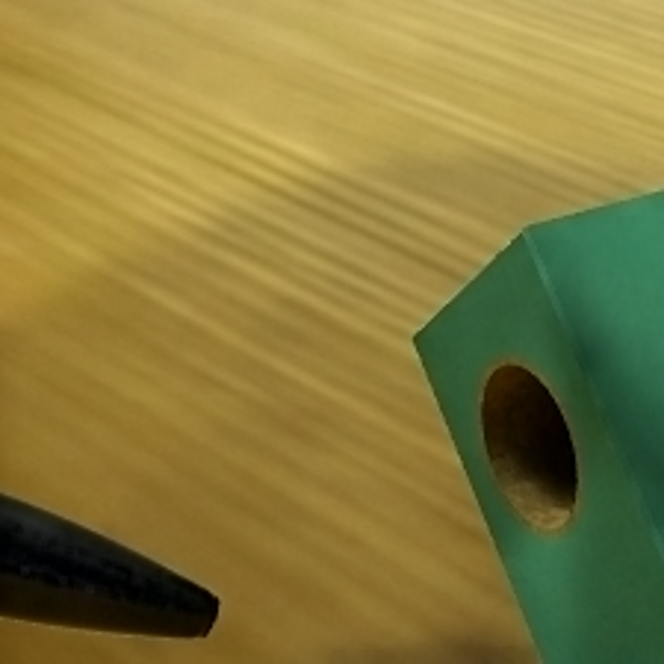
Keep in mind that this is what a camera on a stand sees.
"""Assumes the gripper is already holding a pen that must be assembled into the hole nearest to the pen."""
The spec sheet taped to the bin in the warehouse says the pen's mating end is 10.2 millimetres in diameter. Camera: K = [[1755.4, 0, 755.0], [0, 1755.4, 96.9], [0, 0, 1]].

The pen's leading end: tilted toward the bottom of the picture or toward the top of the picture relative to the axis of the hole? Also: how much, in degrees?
36° down
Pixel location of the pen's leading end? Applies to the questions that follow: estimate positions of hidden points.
[215, 619]
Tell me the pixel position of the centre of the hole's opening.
[528, 446]
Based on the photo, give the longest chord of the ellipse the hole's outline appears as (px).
170
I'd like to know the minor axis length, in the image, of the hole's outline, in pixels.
84
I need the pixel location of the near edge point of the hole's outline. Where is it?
[568, 430]
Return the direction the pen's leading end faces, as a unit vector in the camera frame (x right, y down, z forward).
[0.82, 0.40, 0.40]
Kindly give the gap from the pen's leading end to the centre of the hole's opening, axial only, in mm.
33.0
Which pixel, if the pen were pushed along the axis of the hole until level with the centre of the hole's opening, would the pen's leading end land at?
[547, 493]
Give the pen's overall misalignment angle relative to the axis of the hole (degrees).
36
